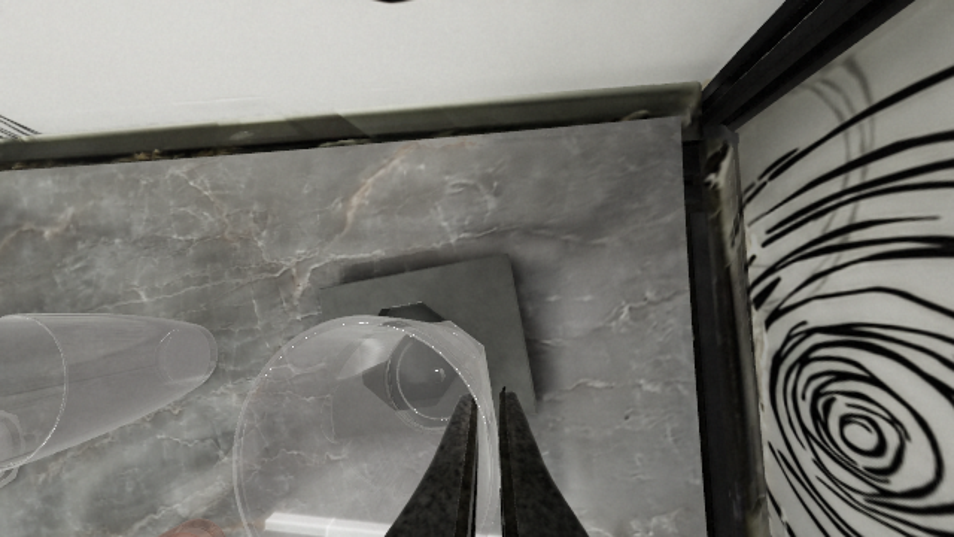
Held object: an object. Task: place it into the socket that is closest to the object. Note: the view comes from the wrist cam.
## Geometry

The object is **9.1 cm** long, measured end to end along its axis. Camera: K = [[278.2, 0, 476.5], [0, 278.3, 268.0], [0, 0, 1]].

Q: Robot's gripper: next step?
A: Move the object 20 mm left and 10 mm up in the image. Then guide it straight in.

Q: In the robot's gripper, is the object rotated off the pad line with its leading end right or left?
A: Right
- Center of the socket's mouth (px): [408, 355]
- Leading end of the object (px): [438, 374]
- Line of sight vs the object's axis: 20.7°
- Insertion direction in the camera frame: [0.12, 0.10, 0.99]
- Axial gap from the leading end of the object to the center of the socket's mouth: 1 mm
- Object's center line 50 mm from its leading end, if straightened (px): [409, 406]
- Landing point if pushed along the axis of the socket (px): [438, 373]
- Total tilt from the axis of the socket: 0.4°
